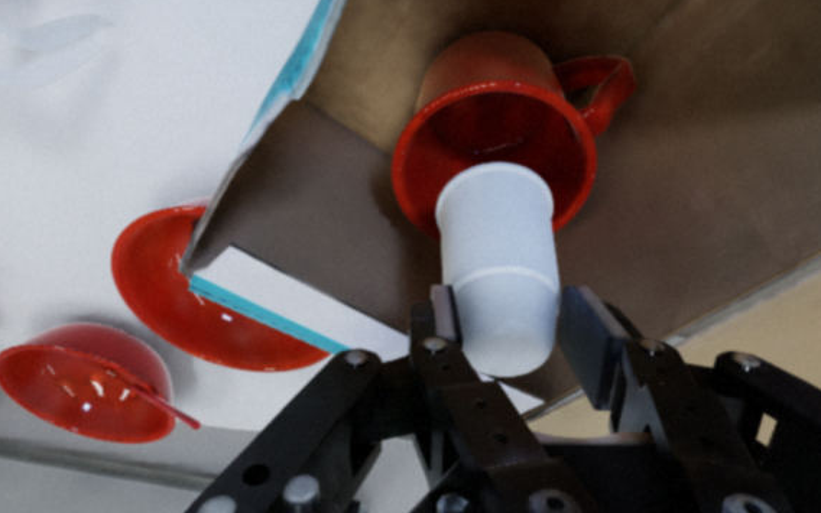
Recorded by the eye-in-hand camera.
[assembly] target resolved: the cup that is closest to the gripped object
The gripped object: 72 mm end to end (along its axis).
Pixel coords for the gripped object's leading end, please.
(493, 208)
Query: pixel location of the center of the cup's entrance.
(490, 179)
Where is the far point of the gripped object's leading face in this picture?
(495, 250)
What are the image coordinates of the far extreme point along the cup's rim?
(494, 248)
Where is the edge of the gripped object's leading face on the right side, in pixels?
(552, 203)
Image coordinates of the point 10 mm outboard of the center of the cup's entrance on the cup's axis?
(491, 192)
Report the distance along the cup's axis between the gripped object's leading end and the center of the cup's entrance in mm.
31 mm
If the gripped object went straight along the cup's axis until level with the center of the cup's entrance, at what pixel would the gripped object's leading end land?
(491, 165)
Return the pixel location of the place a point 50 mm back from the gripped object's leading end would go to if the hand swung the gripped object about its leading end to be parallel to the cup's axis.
(497, 300)
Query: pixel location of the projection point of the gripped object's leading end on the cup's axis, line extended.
(493, 222)
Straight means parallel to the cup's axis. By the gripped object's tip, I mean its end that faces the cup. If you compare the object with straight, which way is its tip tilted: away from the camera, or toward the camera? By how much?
Toward the camera, 2 degrees
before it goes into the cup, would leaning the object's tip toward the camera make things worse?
yes
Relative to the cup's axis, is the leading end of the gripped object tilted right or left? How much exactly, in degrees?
Left, 1 degree
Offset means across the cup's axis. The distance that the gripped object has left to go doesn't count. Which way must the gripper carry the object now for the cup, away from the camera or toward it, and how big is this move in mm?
Away from the camera, 7 mm.
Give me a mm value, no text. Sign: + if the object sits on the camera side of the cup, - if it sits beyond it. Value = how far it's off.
7
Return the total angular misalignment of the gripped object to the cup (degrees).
2 degrees
